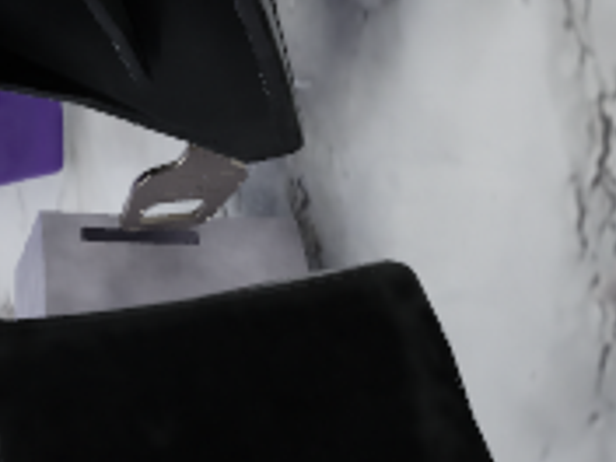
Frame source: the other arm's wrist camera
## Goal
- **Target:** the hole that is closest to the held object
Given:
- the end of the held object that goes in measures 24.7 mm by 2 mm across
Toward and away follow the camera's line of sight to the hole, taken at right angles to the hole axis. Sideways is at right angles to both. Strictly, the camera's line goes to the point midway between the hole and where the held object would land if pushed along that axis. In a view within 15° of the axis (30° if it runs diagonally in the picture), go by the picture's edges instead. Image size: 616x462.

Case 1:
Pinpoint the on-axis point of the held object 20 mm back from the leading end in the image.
x=200, y=166
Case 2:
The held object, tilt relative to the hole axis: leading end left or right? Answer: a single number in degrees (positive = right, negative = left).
-5
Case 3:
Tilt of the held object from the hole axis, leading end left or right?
Left
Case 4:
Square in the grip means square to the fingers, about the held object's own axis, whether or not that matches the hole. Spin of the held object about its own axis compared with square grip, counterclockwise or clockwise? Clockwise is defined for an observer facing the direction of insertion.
Counterclockwise
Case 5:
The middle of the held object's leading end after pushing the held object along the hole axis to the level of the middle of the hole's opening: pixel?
x=157, y=232
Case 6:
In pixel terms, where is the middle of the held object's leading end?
x=160, y=225
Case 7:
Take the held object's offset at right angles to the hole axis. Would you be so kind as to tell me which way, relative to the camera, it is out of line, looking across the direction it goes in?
Away from the camera
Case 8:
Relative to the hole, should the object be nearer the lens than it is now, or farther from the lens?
Nearer
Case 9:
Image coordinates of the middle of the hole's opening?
x=141, y=236
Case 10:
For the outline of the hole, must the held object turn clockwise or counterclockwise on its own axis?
Clockwise
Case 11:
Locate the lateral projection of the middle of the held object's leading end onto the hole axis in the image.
x=144, y=229
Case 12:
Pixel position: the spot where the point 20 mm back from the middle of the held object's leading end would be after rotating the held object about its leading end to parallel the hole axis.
x=191, y=165
